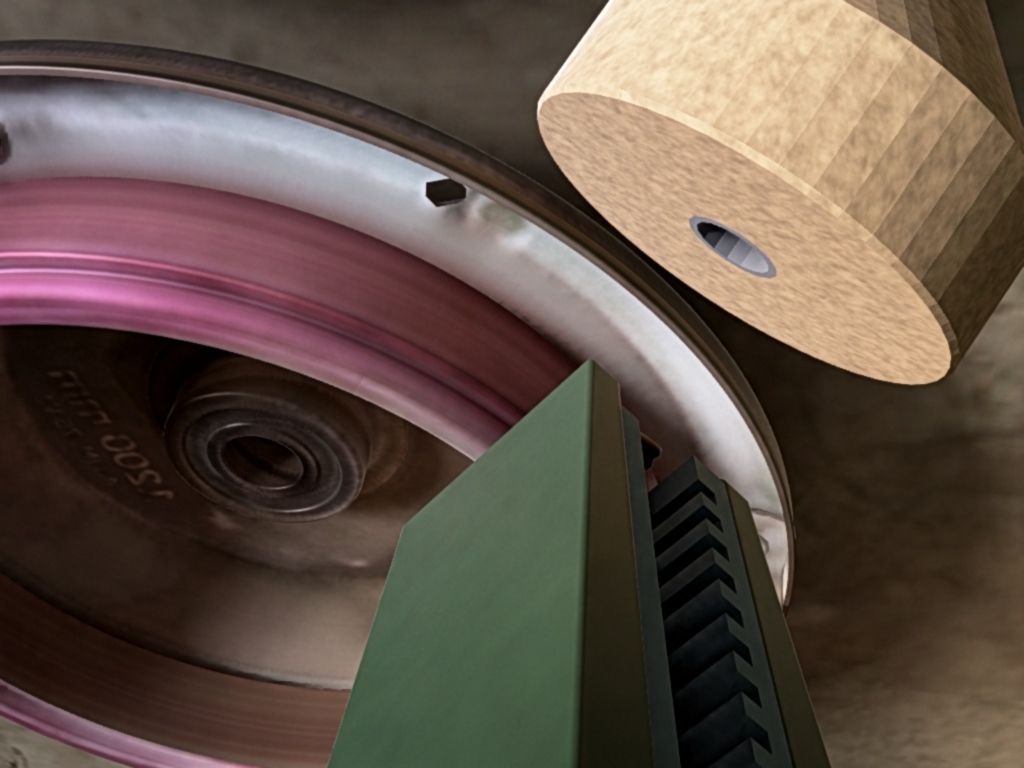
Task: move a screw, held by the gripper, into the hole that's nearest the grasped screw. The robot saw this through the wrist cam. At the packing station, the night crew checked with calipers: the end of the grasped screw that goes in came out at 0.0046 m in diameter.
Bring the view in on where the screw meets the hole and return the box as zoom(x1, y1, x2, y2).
zoom(470, 170, 850, 550)
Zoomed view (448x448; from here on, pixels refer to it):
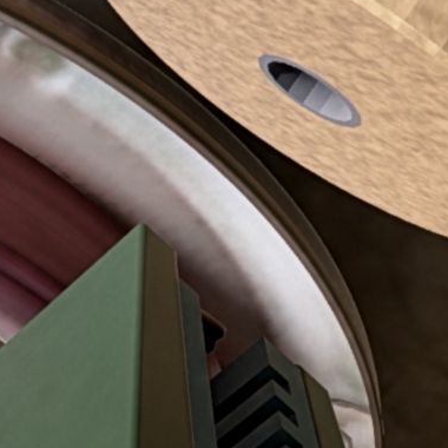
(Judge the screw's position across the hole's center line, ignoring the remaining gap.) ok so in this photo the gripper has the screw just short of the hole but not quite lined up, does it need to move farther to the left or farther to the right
farther to the left
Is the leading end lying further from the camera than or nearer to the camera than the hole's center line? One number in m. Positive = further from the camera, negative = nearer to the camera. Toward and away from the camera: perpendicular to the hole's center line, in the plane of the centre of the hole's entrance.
-0.0025
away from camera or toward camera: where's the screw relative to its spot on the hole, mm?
toward camera, 2.5 mm
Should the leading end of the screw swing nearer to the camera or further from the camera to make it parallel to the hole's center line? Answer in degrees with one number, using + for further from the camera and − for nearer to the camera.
2
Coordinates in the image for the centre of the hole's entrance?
(309,91)
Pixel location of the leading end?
(203,312)
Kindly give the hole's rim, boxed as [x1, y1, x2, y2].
[267, 61, 351, 121]
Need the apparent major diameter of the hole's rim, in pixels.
98 px
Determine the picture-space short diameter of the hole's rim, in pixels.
28 px
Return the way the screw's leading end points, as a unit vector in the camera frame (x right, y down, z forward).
[0.59, -0.81, 0.03]
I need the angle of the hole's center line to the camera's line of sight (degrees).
74°
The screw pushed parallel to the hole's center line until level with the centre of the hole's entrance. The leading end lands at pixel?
(346,104)
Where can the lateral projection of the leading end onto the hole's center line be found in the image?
(169,293)
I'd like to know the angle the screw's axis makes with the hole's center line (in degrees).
3°
